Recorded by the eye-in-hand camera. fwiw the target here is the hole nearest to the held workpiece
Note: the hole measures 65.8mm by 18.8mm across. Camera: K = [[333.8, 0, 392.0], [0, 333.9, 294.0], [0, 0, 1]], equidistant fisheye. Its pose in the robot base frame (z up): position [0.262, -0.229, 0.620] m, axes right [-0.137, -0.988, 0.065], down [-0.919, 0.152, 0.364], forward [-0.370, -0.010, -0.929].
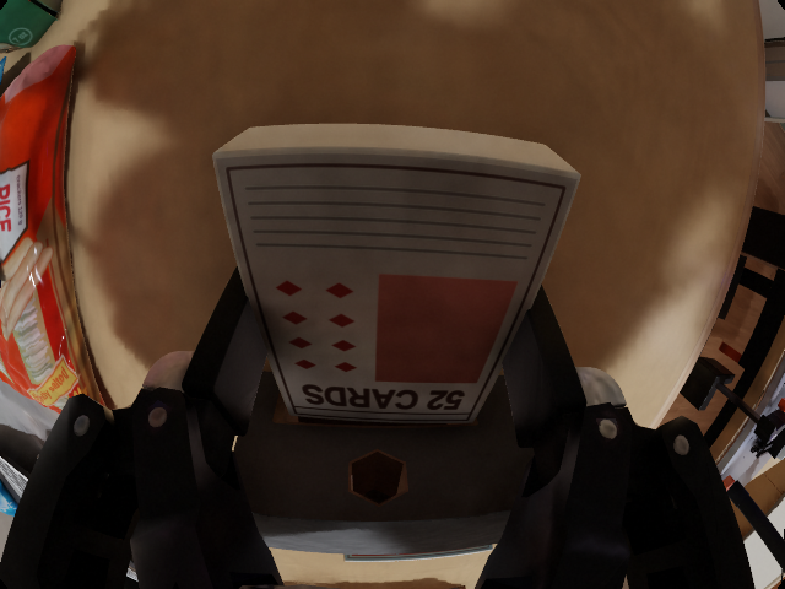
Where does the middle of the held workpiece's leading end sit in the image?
[382, 400]
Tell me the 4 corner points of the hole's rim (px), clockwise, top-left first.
[290, 381], [459, 385], [468, 423], [282, 421]
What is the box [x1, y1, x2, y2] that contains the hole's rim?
[282, 381, 468, 423]
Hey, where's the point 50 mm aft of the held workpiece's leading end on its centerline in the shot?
[388, 298]
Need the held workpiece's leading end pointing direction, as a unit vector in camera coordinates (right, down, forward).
[-0.05, 0.74, 0.67]
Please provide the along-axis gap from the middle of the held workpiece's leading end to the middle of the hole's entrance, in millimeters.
2.3 mm
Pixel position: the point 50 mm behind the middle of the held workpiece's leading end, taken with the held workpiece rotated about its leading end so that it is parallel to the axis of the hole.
[392, 280]
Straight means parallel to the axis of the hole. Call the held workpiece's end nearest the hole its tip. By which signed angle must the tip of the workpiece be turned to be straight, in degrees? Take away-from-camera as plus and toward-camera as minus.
-9°
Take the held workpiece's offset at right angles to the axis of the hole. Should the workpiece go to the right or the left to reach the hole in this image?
The left
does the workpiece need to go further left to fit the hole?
yes
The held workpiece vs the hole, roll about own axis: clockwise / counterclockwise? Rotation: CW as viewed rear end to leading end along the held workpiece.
clockwise
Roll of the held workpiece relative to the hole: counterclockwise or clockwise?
clockwise
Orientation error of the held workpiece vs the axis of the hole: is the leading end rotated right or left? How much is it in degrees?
right, 1°
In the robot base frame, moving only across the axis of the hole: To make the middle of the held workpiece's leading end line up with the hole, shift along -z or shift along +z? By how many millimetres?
0.0 mm
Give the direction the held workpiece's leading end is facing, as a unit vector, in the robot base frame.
[-0.92, 0.16, -0.35]
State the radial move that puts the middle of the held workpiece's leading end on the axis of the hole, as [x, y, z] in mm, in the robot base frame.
[0.4, 2.1, 0.0]
